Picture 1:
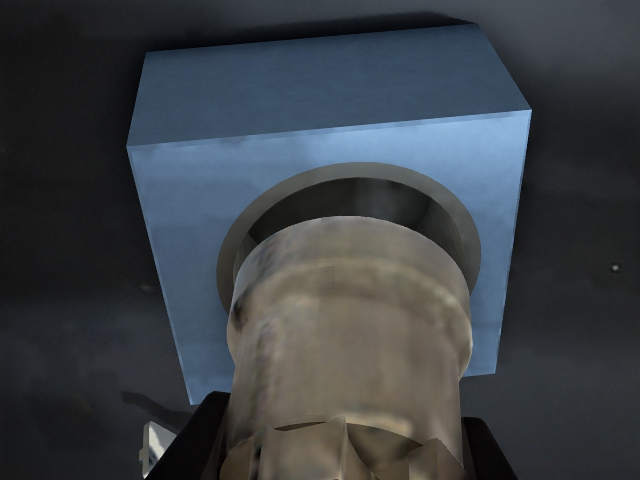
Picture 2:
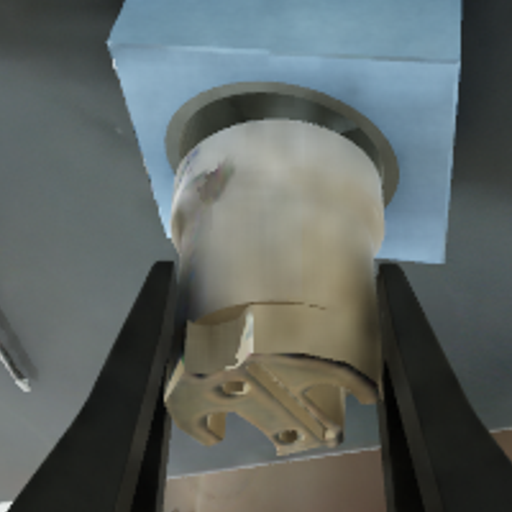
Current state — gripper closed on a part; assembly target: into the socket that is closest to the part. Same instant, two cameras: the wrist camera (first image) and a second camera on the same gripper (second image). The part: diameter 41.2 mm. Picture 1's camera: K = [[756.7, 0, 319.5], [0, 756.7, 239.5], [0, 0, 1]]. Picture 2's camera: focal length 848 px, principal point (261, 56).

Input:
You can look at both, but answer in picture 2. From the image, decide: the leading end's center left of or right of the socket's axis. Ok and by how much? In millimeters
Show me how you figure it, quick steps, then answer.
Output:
Leading end at (277, 191), socket at (279, 165)
Gap along the axis ≈ 6.6 mm
Pushed straight in, it lands at (282, 165)
Its miss has a component of 2.8 px right
Scale that way ≈ 4.96 px/mm
Offset = 2.8 / 4.96 = 0.6 mm
=> 0.6 mm right

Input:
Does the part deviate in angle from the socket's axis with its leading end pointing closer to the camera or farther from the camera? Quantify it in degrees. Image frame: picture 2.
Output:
5 degrees farther

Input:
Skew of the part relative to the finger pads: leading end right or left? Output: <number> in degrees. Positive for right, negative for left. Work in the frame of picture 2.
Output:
0

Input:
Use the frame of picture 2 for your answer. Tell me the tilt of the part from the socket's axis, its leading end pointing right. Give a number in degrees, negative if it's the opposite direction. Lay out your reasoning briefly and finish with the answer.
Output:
Leading end at (277, 191)
30 mm back along its center line: (276, 327)
If it were straight, that would be at (248, 331)
The difference has a component of 27.0 px right
At about 5.88 px/mm, that's 27.0 / 5.88 = 4.6 mm
Its back end leans asin(4.6 / 30) = 9° that way, so its leading end points left
=> -9

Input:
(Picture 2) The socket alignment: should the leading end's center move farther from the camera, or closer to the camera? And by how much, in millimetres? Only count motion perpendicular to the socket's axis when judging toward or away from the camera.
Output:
0.4 mm farther
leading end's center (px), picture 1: (351, 302)
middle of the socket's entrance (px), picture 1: (350, 275)
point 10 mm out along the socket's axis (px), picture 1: (357, 314)
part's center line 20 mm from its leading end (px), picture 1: (344, 396)
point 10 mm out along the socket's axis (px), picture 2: (271, 205)
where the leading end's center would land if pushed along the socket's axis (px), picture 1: (346, 277)

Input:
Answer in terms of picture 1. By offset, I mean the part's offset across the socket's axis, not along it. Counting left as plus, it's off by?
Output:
0.7 mm

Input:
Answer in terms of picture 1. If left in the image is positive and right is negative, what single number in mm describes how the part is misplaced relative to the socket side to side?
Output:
+0.7 mm

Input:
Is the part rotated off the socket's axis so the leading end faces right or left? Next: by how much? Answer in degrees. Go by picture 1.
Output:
10 degrees right

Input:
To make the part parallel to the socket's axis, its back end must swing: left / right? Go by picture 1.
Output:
right
